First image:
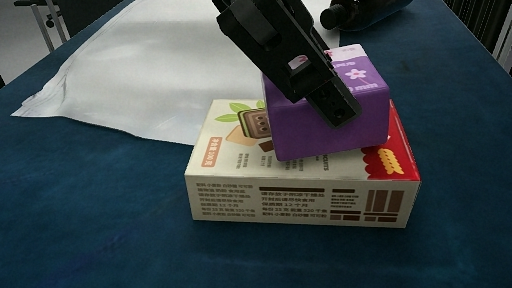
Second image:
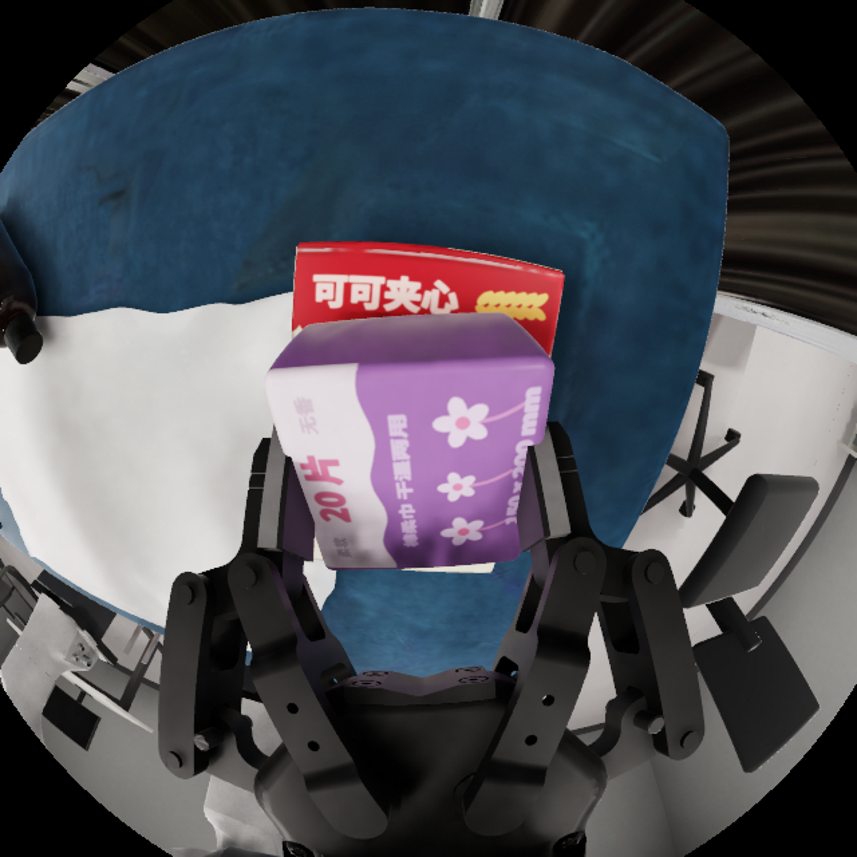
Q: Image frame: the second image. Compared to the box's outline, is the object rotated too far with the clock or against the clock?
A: against
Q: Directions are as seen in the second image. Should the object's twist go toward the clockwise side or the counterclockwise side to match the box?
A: clockwise
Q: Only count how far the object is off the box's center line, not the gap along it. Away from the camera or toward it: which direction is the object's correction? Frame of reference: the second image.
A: Away from the camera.
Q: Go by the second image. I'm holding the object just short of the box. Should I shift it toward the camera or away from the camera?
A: I should shift it away from the camera.
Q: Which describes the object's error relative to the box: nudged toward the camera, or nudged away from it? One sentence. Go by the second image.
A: It's nudged toward the camera.
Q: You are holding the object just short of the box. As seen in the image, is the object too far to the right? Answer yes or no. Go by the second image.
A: No
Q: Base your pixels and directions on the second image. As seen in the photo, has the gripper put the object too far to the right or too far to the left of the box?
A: It has put it too far to the left.
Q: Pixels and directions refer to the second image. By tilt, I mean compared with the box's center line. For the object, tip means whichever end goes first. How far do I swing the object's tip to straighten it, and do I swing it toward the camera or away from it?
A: 7°, away from the camera
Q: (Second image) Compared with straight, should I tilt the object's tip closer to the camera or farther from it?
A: Farther from the camera.
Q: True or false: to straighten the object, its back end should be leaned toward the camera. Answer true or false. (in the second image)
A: true
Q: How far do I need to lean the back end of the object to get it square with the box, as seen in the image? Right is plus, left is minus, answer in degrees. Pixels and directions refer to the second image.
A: -2°
